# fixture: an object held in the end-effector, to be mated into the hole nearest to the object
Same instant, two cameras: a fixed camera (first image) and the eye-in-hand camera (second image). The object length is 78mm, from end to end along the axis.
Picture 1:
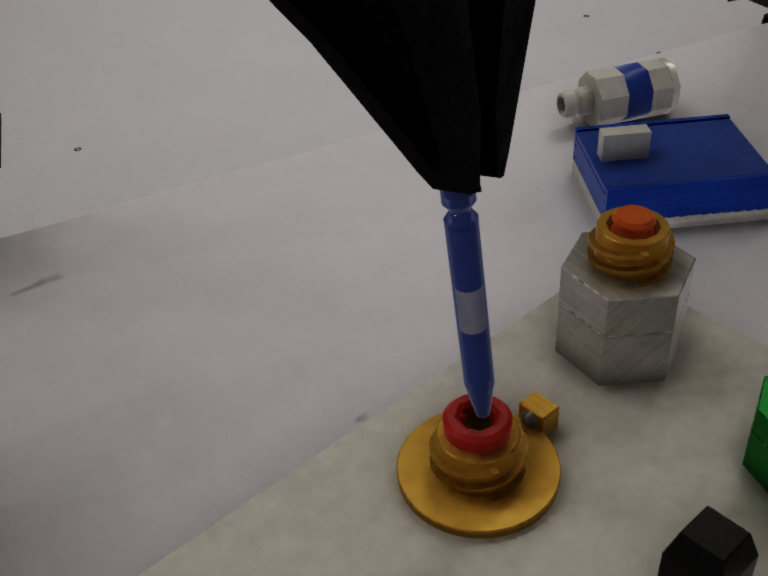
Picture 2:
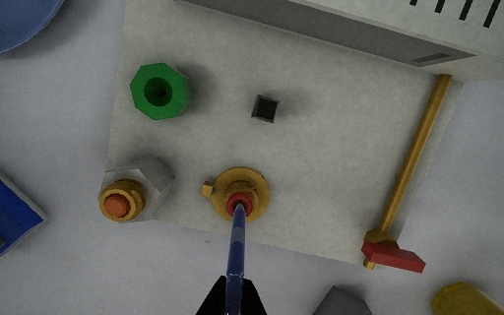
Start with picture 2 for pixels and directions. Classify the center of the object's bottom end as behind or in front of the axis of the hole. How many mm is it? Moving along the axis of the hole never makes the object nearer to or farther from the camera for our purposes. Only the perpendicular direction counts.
In front, 2.0 mm
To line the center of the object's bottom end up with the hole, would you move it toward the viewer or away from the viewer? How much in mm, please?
Away, 2.0 mm
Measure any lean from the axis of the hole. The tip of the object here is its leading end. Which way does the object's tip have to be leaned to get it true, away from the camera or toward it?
Away
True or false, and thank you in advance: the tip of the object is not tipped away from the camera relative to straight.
True
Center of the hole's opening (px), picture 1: (477, 414)
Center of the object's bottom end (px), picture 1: (483, 414)
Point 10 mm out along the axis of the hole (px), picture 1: (477, 386)
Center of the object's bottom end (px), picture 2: (240, 205)
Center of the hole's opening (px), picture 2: (239, 207)
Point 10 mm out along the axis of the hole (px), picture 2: (238, 214)
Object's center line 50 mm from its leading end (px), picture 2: (236, 261)
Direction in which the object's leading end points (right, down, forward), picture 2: [-0.01, -0.33, 0.95]
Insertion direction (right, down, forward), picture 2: [-0.01, -0.22, 0.97]
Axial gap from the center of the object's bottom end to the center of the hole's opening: 1.7 mm
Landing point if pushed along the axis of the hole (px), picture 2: (240, 204)
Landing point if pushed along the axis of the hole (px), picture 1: (482, 418)
